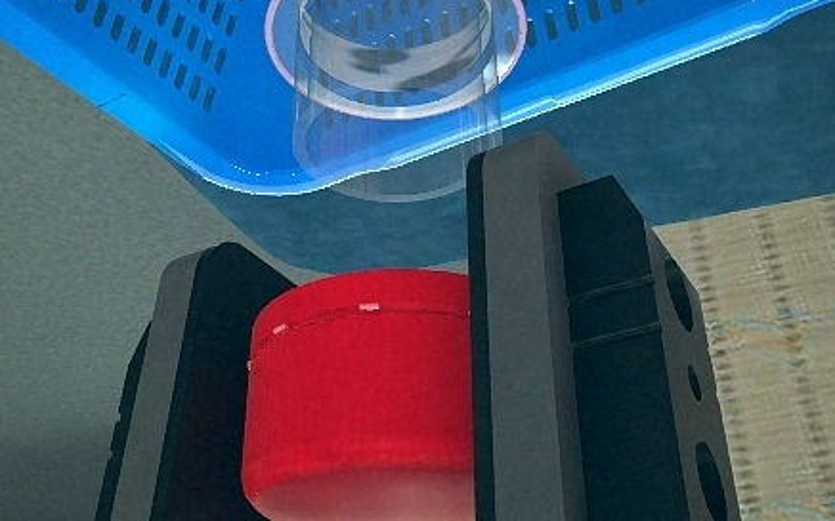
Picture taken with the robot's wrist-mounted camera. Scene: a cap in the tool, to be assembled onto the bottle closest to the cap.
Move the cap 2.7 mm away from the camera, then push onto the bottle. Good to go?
Yes. It's already straight, so go ahead.
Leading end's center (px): [404, 341]
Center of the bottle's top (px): [396, 145]
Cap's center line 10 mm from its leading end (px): [403, 437]
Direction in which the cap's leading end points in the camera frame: [0.02, -0.85, 0.53]
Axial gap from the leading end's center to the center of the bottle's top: 26.3 mm
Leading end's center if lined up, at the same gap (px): [399, 352]
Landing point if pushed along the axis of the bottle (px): [401, 131]
